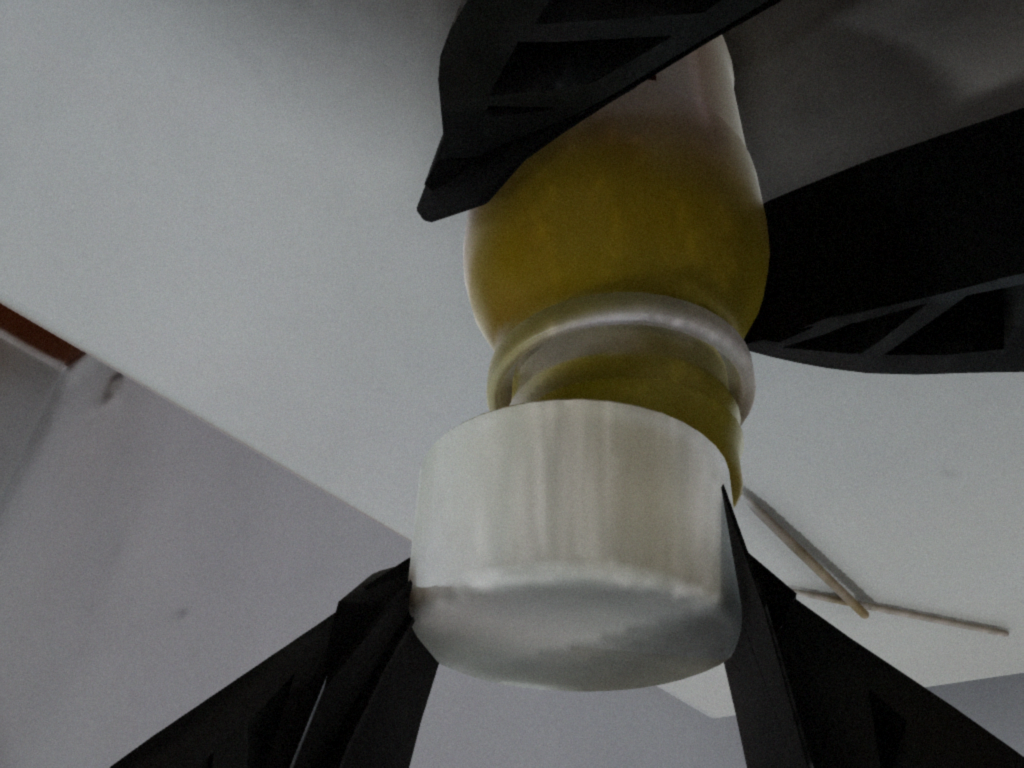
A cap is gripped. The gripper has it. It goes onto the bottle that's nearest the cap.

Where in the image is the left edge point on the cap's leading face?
(422, 487)

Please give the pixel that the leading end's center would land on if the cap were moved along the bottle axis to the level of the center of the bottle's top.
(572, 469)

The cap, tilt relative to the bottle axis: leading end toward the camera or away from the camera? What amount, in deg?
toward, 1.3°

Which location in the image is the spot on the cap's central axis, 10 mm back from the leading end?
(572, 577)

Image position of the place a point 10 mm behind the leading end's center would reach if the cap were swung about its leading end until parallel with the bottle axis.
(572, 576)

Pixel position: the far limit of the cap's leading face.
(577, 551)

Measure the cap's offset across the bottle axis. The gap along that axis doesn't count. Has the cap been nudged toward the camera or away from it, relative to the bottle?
Toward it

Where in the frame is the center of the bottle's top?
(629, 504)

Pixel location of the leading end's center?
(572, 485)

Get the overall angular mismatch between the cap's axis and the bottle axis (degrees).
1.4°
